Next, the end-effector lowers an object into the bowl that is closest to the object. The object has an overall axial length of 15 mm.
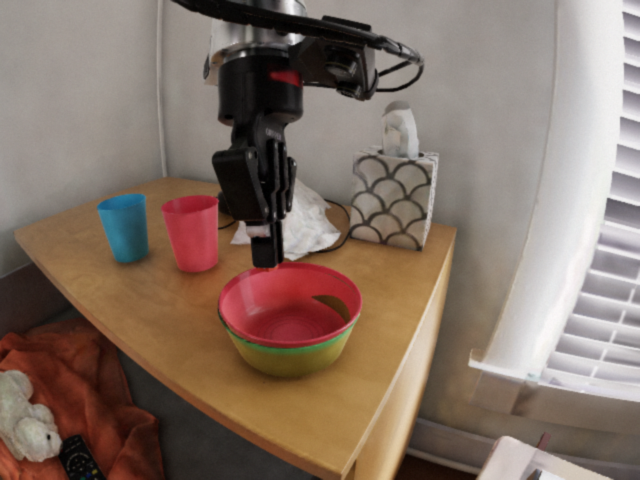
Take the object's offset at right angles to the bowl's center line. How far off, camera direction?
27.2 mm too far from the camera.
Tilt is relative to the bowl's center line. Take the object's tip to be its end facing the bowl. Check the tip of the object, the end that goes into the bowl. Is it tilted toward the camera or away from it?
Toward the camera
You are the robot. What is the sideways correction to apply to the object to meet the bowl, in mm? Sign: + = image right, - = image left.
+18.4 mm
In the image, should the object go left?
No
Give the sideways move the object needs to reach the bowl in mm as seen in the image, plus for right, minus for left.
+18.4 mm
